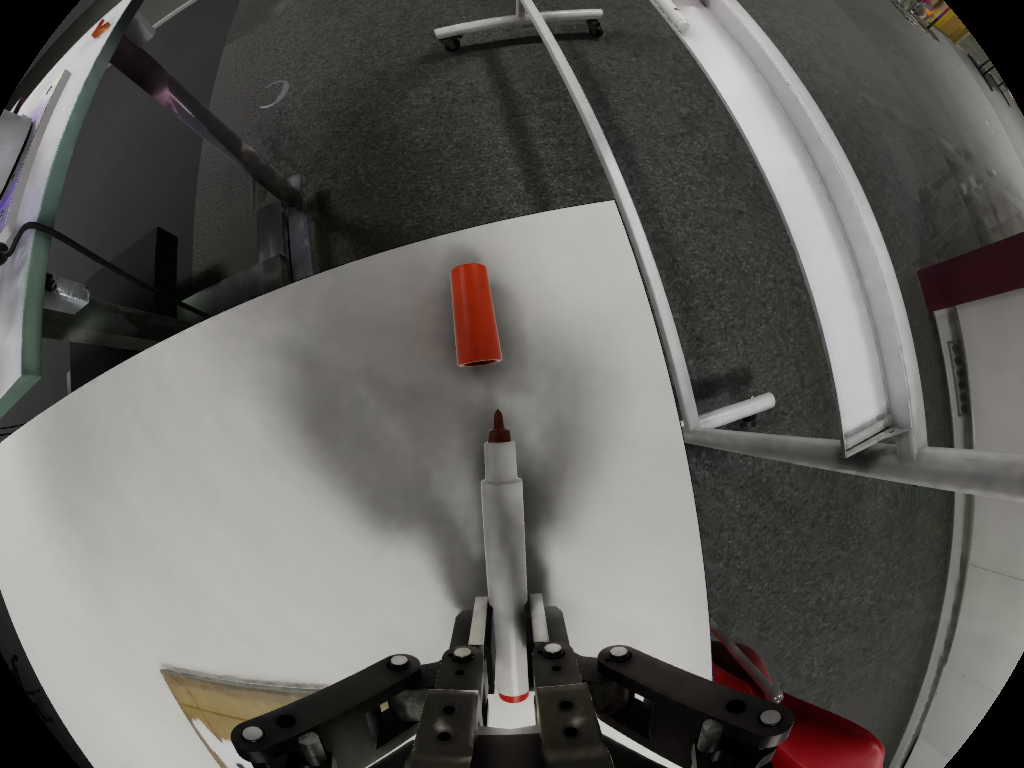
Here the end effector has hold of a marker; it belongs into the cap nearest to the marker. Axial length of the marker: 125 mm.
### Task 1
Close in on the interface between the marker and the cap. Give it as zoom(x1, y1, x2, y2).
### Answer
zoom(410, 340, 580, 510)
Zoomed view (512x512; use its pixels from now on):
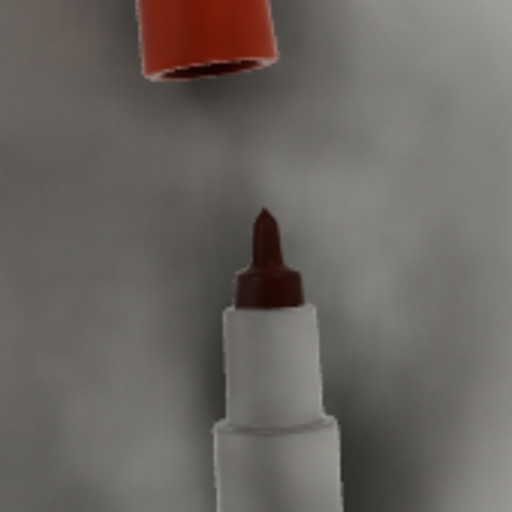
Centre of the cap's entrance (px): (211, 70)
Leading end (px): (264, 205)
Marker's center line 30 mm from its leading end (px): (276, 453)
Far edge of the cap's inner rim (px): (212, 75)
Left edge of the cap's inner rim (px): (161, 76)
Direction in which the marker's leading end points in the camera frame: [-0.05, -1.00, 0.06]
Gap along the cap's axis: 17.0 mm
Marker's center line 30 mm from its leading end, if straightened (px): (299, 451)
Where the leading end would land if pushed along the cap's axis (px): (245, 65)
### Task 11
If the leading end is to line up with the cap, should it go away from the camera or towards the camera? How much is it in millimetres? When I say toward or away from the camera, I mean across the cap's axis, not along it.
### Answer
Can't tell exactly from this view: probably between 3.0 mm towards and 10.0 mm away. I'd look again from closer, or from another side.
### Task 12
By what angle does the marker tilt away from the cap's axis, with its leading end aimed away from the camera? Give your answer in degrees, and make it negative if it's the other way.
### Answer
0.2
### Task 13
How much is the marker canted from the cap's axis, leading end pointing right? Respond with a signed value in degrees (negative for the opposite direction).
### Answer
5.2
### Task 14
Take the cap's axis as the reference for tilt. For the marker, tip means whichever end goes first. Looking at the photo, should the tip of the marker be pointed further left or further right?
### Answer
It should be pointed further left.
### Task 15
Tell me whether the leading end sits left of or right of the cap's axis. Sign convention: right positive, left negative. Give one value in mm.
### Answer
4.2
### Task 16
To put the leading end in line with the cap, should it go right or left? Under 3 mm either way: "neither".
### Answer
Left
